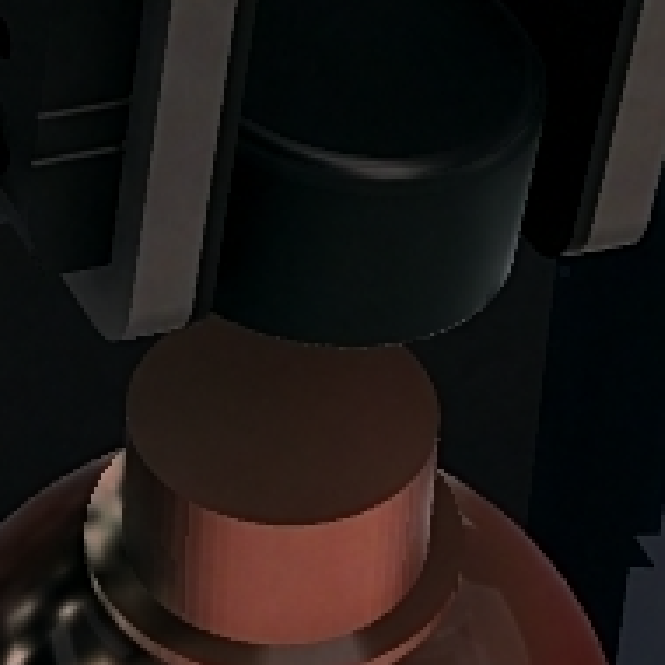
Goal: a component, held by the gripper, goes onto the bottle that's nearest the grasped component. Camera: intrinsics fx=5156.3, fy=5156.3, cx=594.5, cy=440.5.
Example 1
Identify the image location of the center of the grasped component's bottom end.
(315, 217)

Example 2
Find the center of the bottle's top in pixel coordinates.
(283, 410)

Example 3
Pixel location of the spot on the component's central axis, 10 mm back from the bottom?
(337, 113)

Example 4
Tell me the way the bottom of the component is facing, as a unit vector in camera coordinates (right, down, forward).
[-0.20, 0.74, 0.64]

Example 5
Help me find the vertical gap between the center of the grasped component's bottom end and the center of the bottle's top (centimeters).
2.50

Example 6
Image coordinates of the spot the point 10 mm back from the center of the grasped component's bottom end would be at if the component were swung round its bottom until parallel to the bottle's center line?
(321, 119)

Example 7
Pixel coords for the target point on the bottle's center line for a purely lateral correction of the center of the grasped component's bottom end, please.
(297, 181)

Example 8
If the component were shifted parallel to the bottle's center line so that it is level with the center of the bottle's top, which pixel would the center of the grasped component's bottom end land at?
(300, 445)

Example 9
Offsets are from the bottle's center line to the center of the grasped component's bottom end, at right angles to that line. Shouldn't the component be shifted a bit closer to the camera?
No

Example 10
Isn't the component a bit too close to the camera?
Yes

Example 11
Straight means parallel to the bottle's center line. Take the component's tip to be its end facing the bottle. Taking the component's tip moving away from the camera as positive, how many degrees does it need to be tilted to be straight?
5°
